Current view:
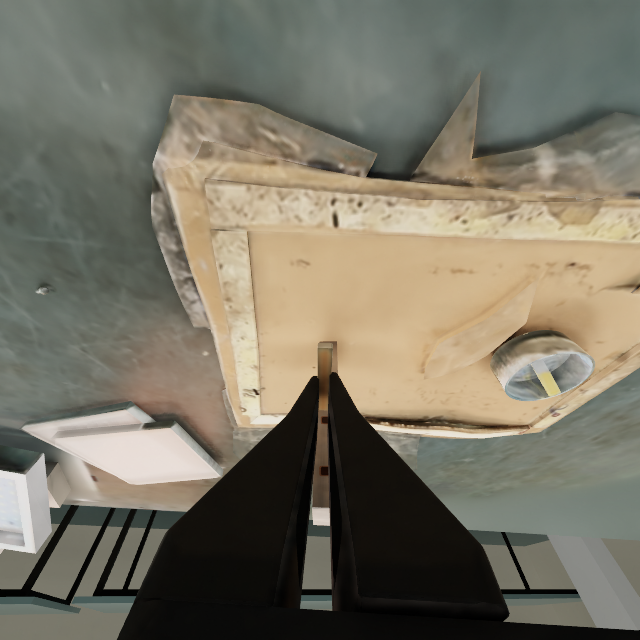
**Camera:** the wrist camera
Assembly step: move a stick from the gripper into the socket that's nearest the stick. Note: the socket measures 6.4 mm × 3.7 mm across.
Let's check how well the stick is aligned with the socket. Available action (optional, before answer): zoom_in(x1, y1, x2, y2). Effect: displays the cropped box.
zoom_in(260, 360, 370, 470)
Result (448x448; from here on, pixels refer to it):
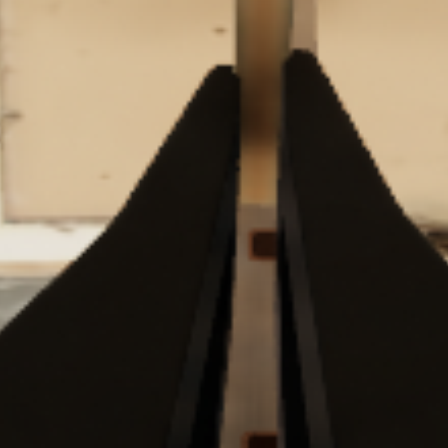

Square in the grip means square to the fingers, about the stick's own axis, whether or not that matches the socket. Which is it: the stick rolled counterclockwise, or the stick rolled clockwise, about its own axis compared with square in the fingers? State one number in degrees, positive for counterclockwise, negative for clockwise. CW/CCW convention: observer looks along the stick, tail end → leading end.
1

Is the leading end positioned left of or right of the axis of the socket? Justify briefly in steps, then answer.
Leading end at [257, 195], socket at [276, 245]
Gap along the axis ≈ 19.6 mm
Pushed straight in, it lands at [256, 278]
Its miss has a component of 19.0 px left
Scale that way ≈ 7.64 px/mm
Offset = 19.0 / 7.64 = 2.5 mm
Answer: Left

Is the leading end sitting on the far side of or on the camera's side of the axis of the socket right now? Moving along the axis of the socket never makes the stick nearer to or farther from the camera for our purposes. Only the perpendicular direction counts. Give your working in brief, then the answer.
Leading end at [257, 195], socket at [276, 245]
Gap along the axis ≈ 19.6 mm
Pushed straight in, it lands at [256, 278]
Its miss has a component of 33.8 px towards the camera
Scale that way ≈ 7.26 px/mm
Offset = 33.8 / 7.26 = 4.7 mm
Answer: Camera's side

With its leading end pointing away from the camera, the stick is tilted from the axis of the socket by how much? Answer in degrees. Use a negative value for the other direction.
1

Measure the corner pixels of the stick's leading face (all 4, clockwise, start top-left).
[234, 183], [282, 184], [282, 207], [233, 206]

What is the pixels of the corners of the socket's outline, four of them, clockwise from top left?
[253, 231], [300, 233], [300, 259], [252, 257]

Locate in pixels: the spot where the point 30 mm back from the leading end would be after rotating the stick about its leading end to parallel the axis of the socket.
[259, 30]
